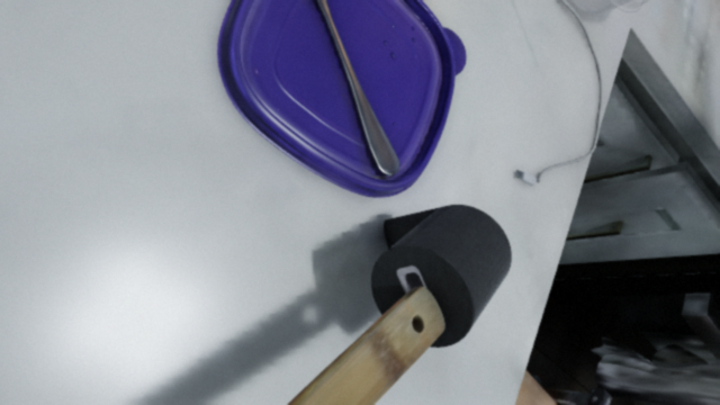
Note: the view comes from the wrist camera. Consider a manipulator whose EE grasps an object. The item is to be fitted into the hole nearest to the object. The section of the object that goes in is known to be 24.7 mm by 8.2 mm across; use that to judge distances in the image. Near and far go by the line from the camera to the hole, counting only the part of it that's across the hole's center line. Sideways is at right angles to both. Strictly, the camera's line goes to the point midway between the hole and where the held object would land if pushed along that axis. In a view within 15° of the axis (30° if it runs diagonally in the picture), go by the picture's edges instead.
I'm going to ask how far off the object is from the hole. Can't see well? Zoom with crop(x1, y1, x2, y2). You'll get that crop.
crop(340, 230, 500, 390)
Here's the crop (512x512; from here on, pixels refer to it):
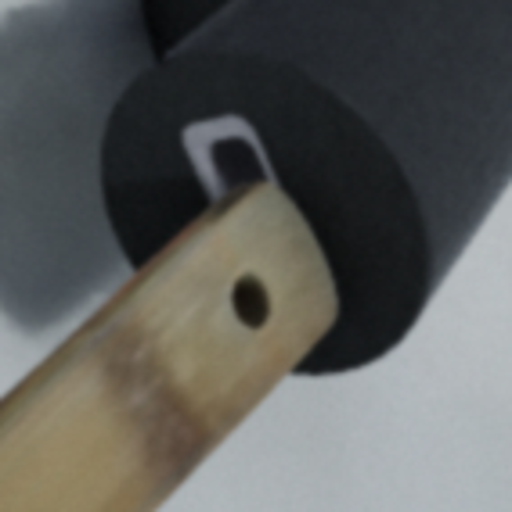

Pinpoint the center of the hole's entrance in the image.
(255, 217)

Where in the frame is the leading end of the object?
(299, 237)

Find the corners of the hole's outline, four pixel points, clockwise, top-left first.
(191, 146), (247, 133), (319, 290), (262, 299)

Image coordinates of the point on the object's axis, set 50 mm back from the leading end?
(101, 428)

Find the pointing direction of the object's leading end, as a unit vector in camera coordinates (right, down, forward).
[0.62, -0.35, 0.70]

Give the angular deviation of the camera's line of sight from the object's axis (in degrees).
46 deg

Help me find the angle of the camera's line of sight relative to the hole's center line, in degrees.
40 deg

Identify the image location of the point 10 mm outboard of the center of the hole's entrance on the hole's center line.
(225, 249)

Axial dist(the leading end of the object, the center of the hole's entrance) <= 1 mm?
Yes

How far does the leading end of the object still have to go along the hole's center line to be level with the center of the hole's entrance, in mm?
0.6 mm

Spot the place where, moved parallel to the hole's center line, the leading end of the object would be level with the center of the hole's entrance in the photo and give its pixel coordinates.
(301, 235)

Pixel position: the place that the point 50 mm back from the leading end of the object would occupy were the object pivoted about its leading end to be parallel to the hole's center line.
(136, 427)

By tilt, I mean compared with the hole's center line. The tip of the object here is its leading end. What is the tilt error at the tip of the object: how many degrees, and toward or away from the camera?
6° toward the camera

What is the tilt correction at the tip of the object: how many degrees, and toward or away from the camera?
6° away from the camera

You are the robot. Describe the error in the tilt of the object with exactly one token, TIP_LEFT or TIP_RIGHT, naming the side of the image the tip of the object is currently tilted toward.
TIP_RIGHT

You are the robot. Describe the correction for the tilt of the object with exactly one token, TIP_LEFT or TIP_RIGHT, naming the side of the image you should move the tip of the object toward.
TIP_LEFT

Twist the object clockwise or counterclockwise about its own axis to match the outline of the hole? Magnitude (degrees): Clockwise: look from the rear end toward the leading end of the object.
Clockwise, 5 deg

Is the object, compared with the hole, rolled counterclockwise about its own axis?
Yes
